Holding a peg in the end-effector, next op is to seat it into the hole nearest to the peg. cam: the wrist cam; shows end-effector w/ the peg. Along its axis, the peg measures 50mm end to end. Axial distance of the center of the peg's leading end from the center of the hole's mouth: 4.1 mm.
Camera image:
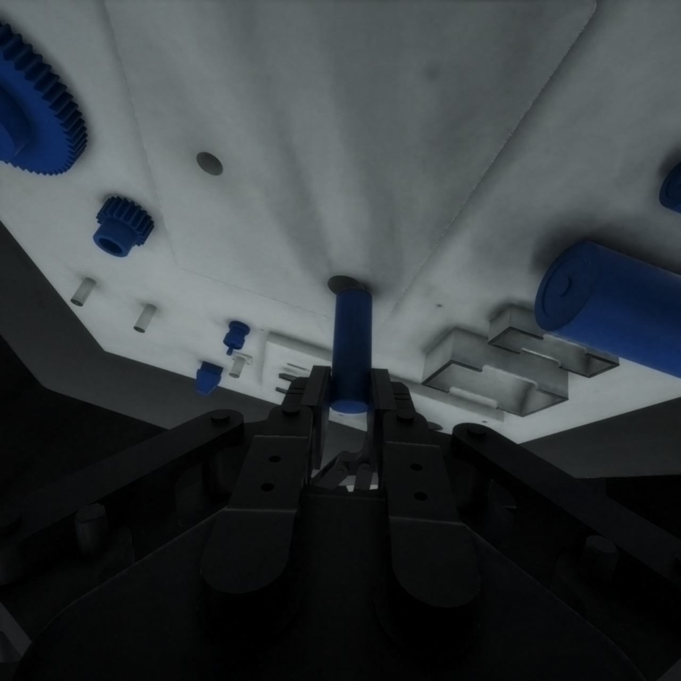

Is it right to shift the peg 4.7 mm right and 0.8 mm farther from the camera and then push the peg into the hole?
No. That move goes the wrong way. Swing the peg's tail end 10.9° left, pivoting on its leading end. Shift the peg 4.7 mm left and 0.8 mm farther from the camera. Then push it straight in.

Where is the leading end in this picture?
[354, 297]

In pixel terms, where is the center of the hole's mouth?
[345, 287]

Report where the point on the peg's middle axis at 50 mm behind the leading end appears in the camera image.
[349, 406]

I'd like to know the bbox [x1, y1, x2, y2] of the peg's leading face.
[335, 286, 372, 307]

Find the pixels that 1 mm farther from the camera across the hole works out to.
1.3

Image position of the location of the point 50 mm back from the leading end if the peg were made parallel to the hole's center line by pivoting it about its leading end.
[324, 403]

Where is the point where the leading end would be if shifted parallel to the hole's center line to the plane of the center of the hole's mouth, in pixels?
[356, 289]

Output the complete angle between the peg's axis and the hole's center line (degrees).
11.0°
